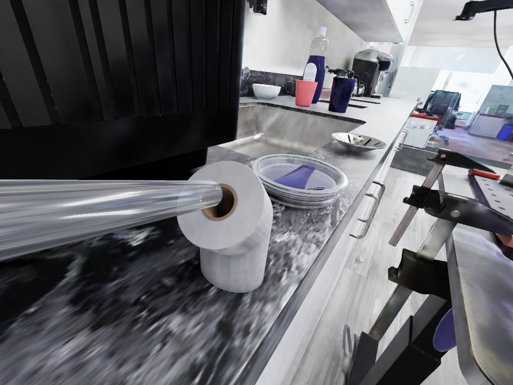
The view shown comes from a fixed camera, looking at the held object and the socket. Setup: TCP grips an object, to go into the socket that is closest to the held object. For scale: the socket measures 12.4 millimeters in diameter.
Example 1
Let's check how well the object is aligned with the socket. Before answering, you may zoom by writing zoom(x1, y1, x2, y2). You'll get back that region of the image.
zoom(130, 100, 280, 250)
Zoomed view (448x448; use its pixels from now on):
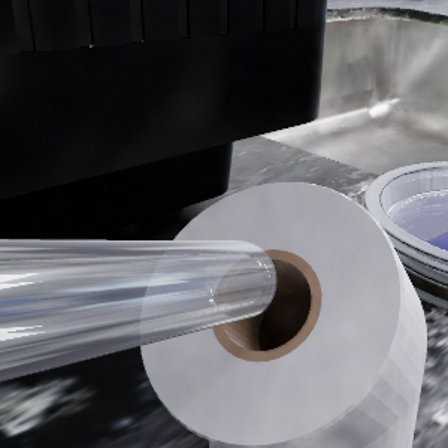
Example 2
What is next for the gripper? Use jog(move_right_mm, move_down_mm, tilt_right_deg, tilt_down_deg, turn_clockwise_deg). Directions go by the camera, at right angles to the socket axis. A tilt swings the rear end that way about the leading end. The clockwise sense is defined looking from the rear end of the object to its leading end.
jog(0.3, 0.6, 3, -23, 0)
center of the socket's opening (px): [265, 304]
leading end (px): [240, 280]
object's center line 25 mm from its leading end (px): [101, 297]
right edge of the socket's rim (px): [311, 300]
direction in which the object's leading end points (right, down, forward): [0.25, -0.05, 0.97]
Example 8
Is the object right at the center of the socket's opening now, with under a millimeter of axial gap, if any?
no
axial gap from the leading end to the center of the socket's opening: 7.2 mm
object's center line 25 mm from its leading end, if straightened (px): [117, 176]
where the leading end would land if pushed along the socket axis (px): [263, 299]
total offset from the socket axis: 0.7 mm
